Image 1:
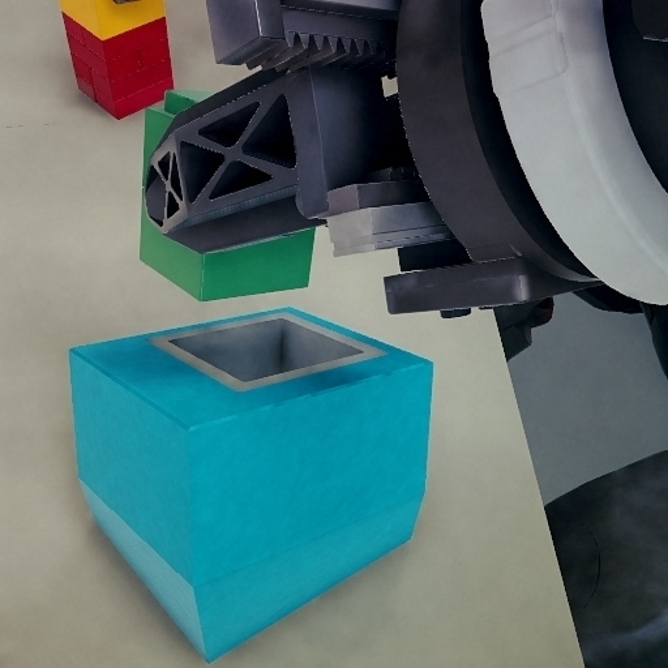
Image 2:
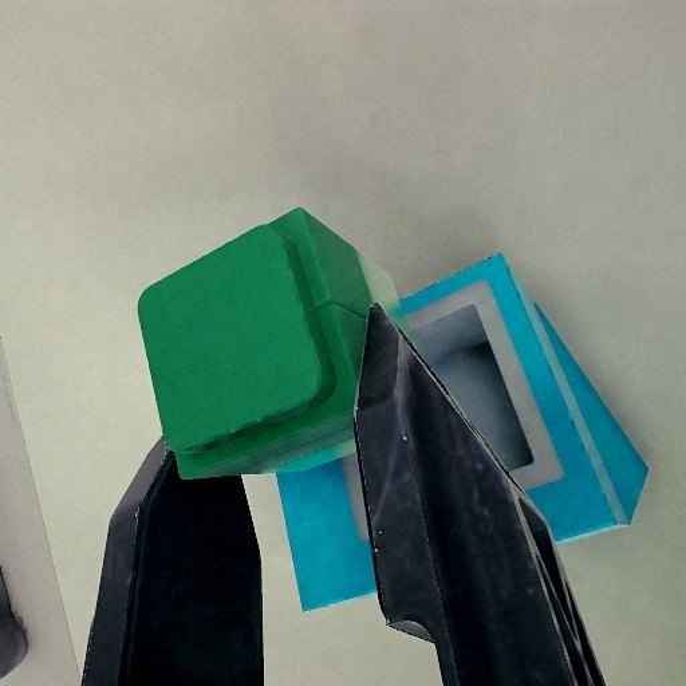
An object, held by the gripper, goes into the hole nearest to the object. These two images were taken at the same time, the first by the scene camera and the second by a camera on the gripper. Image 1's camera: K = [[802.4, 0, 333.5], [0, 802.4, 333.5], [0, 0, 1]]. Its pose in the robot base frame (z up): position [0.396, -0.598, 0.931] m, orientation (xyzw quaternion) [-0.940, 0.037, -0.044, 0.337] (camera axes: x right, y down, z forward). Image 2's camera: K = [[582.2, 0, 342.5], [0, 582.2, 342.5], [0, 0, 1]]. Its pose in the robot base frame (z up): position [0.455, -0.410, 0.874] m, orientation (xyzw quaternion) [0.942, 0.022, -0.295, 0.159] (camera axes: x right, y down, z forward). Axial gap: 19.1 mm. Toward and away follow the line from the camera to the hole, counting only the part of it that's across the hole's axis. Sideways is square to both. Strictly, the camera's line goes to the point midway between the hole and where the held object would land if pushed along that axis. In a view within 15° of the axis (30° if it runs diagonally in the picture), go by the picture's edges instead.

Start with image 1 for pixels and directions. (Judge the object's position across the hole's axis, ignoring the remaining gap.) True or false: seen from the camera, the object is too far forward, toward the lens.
False
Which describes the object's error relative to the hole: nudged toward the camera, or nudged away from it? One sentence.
It's nudged away from the camera.
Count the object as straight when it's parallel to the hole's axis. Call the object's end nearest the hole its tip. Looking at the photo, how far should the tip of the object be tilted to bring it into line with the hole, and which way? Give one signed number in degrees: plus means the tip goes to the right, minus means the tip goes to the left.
6°
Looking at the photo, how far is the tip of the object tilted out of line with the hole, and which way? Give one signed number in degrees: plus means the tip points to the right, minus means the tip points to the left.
-6°
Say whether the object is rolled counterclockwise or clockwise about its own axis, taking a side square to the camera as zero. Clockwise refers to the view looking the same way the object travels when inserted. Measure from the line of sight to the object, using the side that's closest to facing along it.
counterclockwise
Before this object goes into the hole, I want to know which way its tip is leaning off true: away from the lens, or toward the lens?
Away from the lens
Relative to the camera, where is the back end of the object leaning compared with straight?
Toward the camera
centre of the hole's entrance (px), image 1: [265, 346]
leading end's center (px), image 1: [223, 273]
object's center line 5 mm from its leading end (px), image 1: [224, 254]
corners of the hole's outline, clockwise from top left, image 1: [166, 340], [281, 317], [366, 352], [244, 382]
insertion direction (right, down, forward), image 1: [-0.03, 0.95, 0.30]
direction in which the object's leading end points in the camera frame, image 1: [-0.13, 0.91, 0.38]
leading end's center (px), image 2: [345, 373]
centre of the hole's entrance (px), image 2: [423, 408]
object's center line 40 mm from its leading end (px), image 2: [232, 342]
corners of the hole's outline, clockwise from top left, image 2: [333, 366], [474, 302], [536, 462], [372, 517]
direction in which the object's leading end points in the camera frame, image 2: [0.41, 0.16, 0.90]
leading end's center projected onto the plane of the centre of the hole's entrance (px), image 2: [384, 391]
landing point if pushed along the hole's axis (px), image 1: [224, 344]
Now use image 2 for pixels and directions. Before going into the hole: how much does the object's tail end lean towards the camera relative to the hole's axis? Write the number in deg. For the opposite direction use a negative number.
7
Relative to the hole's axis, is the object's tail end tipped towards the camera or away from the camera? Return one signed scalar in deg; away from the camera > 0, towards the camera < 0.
-7
